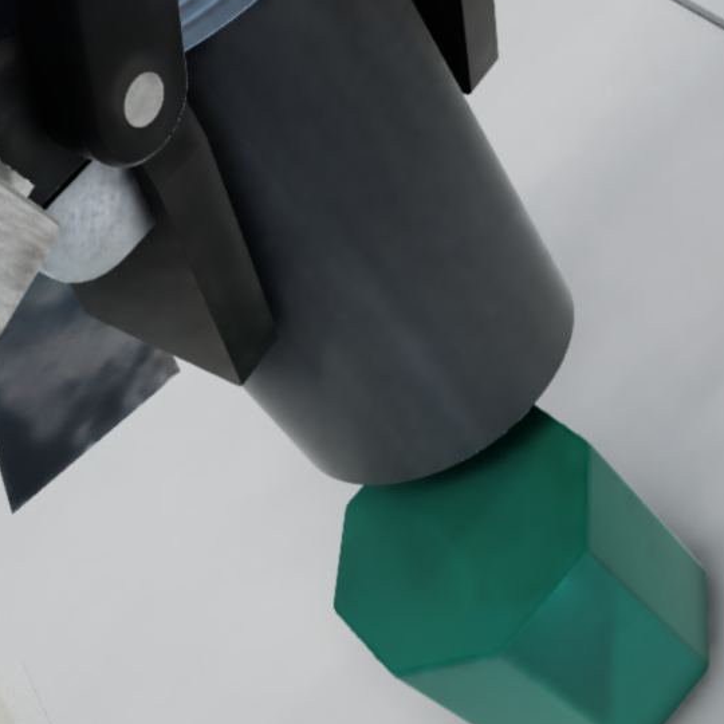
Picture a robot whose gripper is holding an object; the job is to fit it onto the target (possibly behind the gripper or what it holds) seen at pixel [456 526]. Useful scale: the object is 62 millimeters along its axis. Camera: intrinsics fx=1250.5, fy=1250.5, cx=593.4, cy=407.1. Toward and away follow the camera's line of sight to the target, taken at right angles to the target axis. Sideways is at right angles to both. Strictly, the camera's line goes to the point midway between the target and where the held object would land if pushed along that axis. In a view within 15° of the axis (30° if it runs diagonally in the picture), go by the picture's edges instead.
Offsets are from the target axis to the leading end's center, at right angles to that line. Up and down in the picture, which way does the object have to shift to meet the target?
Down
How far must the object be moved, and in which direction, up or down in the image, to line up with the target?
13.9 mm down
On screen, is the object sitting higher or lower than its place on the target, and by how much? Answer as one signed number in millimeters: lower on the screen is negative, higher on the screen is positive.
+13.9 mm
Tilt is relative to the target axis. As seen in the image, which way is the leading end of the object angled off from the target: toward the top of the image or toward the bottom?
bottom
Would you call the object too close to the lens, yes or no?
No
